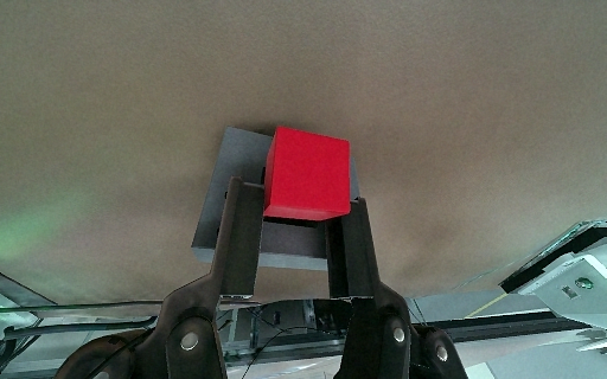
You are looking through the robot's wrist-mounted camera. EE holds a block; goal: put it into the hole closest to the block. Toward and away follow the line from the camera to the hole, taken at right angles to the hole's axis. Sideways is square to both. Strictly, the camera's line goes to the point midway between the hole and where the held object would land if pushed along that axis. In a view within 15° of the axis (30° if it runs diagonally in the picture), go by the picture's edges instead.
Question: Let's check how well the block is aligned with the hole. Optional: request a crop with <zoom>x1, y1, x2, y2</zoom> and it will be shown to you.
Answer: <zoom>250, 100, 400, 250</zoom>
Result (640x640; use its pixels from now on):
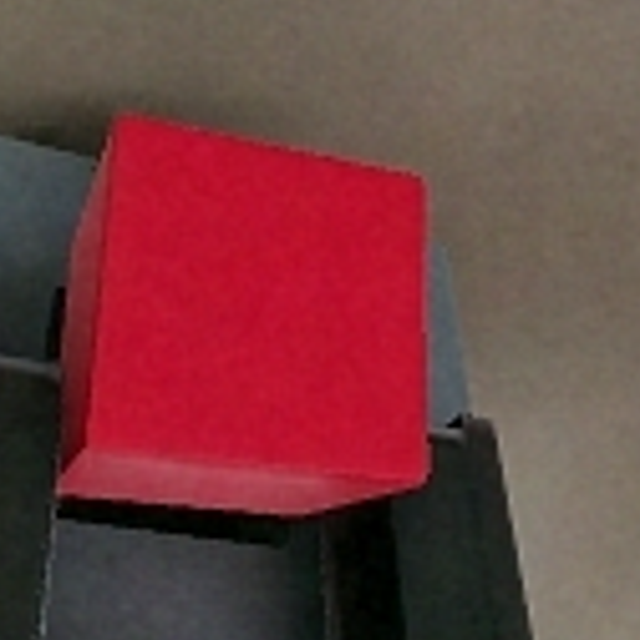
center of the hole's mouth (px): (167, 412)
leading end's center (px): (187, 379)
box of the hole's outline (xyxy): [21, 285, 289, 549]
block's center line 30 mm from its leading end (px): (258, 311)
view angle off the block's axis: 20 degrees
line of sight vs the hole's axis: 32 degrees
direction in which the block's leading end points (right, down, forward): [-0.29, 0.24, 0.93]
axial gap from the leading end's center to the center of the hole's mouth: 10.7 mm
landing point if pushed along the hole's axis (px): (166, 415)
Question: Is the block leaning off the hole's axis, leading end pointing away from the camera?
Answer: yes
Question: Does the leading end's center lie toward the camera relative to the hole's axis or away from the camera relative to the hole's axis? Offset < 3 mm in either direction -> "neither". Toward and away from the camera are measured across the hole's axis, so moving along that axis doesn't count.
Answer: neither
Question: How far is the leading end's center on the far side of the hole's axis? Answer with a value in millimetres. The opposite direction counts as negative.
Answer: -0.5
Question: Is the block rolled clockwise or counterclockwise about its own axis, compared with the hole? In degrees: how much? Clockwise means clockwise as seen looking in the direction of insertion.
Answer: counterclockwise, 2 degrees
